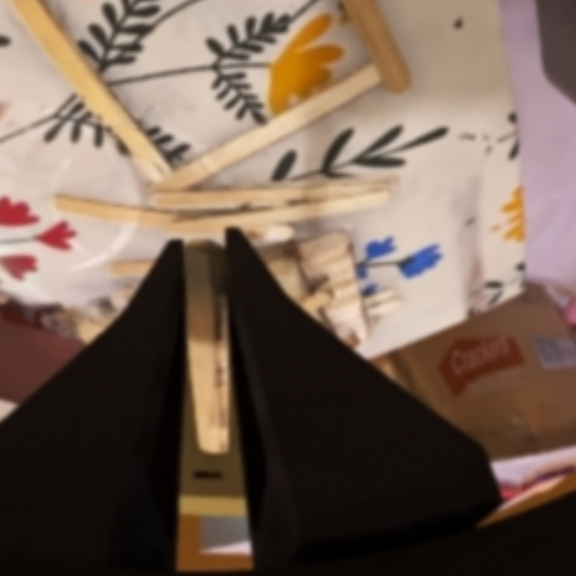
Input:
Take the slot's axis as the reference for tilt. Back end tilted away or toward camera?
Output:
toward
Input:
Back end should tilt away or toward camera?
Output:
away
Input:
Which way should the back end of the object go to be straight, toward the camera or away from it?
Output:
Away from the camera, by 5°.
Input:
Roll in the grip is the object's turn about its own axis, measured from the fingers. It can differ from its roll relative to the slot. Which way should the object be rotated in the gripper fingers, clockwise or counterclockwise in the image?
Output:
Counterclockwise
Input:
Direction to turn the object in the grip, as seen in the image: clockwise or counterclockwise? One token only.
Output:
counterclockwise
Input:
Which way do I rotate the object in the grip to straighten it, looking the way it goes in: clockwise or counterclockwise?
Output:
counterclockwise
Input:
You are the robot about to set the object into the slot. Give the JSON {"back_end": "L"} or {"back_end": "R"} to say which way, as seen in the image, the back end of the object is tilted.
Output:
{"back_end": "L"}
